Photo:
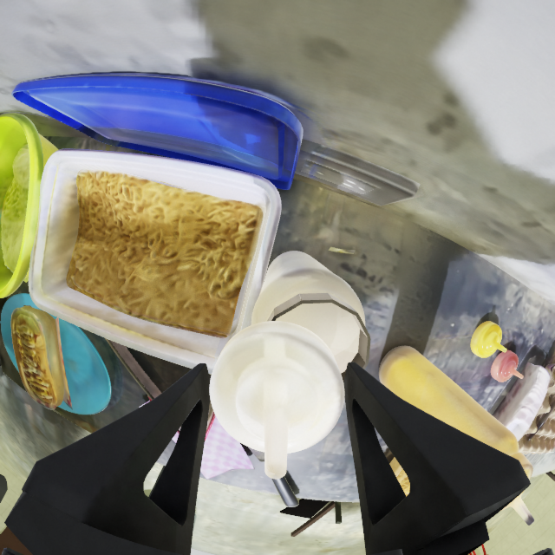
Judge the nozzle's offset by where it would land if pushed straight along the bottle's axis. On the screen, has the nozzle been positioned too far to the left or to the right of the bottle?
It has been positioned too far to the left.
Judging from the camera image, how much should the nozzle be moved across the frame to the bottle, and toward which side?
18.3 mm toward the right
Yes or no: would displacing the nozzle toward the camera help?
Yes
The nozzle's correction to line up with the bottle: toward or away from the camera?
Toward
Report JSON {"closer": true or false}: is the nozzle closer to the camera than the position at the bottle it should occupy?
{"closer": false}
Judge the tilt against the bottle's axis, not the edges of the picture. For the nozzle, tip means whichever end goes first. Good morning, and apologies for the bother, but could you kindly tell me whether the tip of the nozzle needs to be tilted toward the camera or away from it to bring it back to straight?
Toward
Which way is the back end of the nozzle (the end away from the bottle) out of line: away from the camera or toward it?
Toward it
